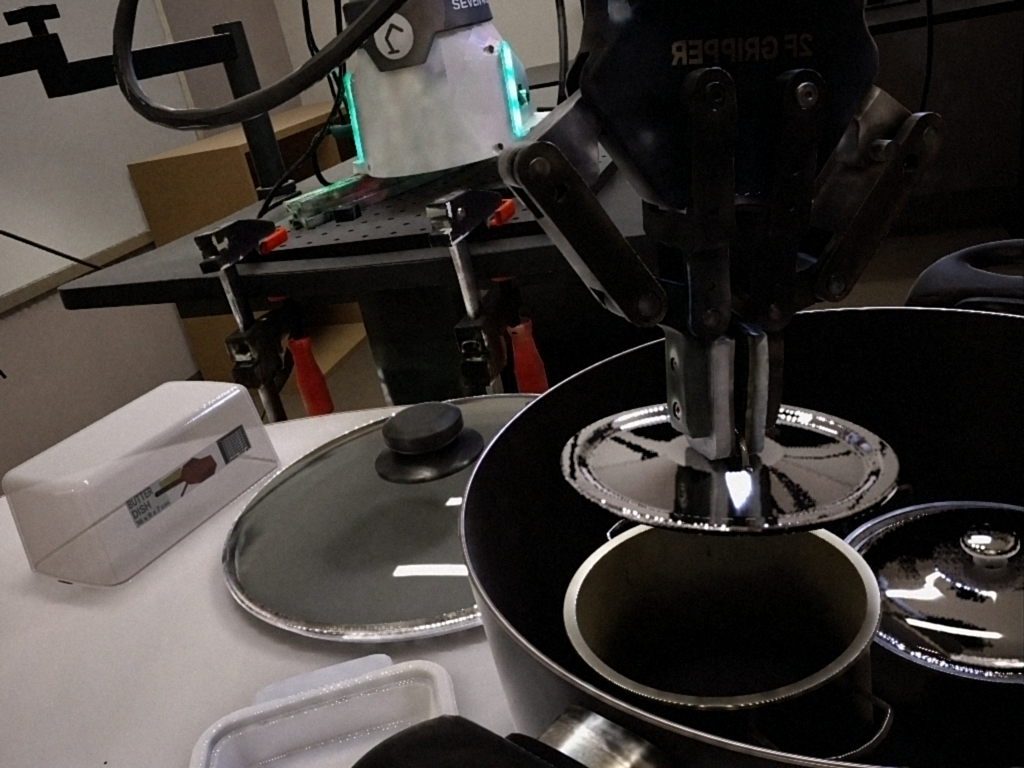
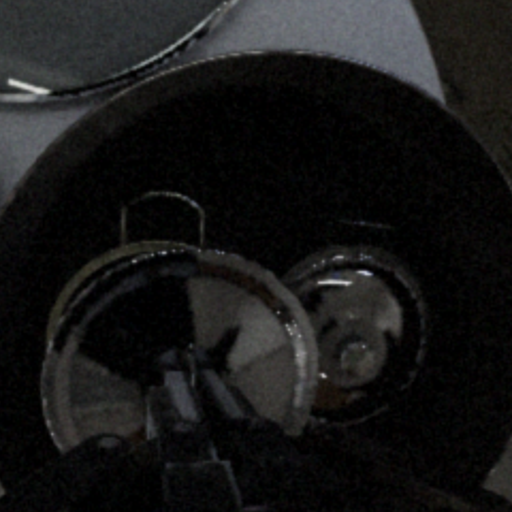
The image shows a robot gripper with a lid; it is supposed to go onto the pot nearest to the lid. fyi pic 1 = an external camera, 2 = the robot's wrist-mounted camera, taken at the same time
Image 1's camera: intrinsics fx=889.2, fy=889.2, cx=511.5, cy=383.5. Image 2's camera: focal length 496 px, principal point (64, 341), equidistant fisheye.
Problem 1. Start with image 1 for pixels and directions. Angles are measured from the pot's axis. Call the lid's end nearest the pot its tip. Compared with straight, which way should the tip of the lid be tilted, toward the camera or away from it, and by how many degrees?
Away from the camera, 7°

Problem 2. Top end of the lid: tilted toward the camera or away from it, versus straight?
Away

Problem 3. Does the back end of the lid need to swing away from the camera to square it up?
No

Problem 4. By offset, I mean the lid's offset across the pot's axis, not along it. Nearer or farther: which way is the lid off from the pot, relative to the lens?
Farther

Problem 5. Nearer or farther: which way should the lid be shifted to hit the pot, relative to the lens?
Nearer

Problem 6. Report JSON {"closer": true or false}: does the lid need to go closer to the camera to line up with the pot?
{"closer": true}

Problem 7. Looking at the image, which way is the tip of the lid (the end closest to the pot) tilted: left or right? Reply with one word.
left

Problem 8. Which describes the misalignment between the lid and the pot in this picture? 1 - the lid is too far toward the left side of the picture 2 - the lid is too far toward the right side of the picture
2

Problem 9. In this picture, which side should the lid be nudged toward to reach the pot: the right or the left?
It should be nudged toward the left.

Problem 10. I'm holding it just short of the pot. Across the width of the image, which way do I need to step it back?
To the left.
